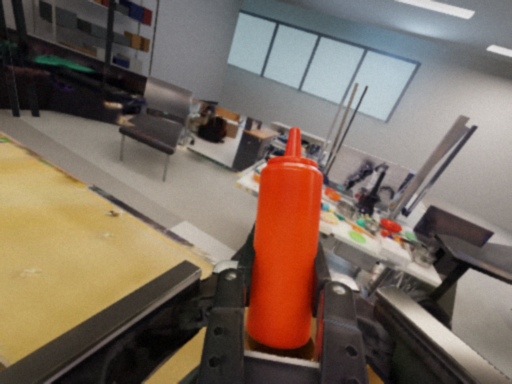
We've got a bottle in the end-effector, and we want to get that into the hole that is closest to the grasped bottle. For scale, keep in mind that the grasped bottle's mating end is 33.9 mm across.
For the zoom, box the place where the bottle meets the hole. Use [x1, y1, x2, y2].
[120, 74, 430, 384]
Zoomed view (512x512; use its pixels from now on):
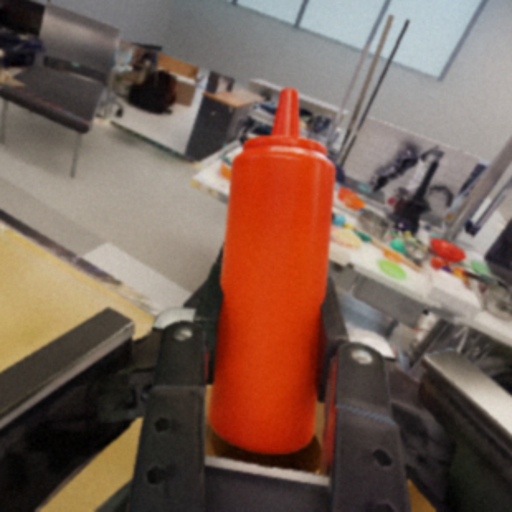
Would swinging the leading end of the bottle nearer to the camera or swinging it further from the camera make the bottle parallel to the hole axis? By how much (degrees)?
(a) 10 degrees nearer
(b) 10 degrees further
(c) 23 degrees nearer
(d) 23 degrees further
b
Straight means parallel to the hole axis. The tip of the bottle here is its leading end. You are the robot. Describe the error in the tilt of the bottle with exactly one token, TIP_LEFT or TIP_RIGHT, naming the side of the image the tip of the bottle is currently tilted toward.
TIP_RIGHT
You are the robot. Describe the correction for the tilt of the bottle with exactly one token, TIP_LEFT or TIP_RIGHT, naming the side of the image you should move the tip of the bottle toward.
TIP_LEFT
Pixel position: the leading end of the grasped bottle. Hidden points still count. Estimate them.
(259, 427)
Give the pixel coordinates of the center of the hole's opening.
(265, 440)
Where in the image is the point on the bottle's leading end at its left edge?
(208, 417)
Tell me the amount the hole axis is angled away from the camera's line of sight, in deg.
54
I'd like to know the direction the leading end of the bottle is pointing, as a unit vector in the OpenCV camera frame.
[-0.10, 0.99, -0.09]
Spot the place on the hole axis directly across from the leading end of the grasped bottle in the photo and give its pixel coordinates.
(266, 429)
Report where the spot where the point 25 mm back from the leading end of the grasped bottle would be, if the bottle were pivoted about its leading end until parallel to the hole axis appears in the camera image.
(268, 352)
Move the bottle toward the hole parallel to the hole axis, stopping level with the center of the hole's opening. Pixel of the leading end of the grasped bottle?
(258, 438)
